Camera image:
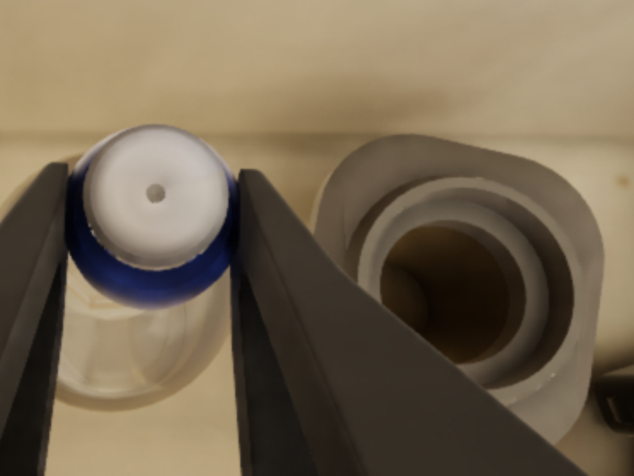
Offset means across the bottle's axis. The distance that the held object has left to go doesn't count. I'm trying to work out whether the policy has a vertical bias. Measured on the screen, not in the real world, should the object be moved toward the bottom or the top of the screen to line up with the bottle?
Bottom
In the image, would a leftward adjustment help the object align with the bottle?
Yes
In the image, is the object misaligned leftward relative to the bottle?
No
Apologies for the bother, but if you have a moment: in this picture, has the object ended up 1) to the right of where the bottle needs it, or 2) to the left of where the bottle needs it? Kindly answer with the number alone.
1
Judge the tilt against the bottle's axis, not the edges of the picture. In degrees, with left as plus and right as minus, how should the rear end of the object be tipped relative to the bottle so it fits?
-1.5°
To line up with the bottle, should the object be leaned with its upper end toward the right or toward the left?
Its upper end should be leaned toward the right.
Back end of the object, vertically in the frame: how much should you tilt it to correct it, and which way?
1.7°, up
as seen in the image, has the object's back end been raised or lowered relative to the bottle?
it's been lowered.
